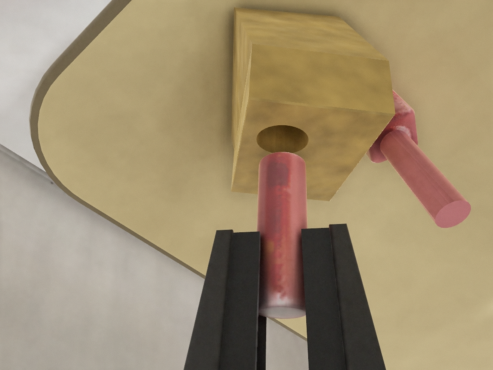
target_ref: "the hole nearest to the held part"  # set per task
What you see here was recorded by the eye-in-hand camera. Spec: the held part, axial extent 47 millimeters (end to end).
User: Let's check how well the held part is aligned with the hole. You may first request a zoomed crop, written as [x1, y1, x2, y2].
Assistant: [140, 40, 410, 310]
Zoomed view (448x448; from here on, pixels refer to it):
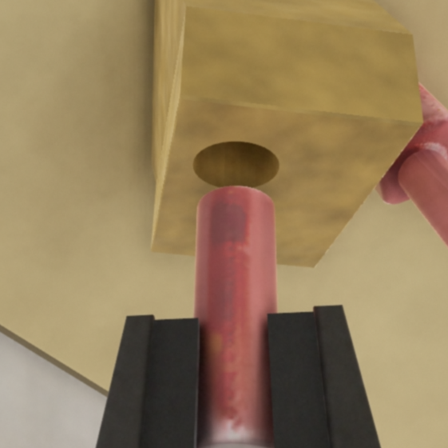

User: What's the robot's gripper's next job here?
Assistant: Tilt the held part's tail end 4.6 deg farther from the camera, pivoting on its leading end. Shift the held part 2 mm farther from the camera. Then slide it straight in.
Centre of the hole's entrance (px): (235, 166)
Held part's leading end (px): (235, 203)
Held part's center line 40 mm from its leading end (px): (236, 409)
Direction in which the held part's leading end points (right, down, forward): [0.04, -0.86, 0.51]
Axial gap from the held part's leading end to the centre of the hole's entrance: 9 mm
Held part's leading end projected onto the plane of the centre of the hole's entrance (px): (236, 162)
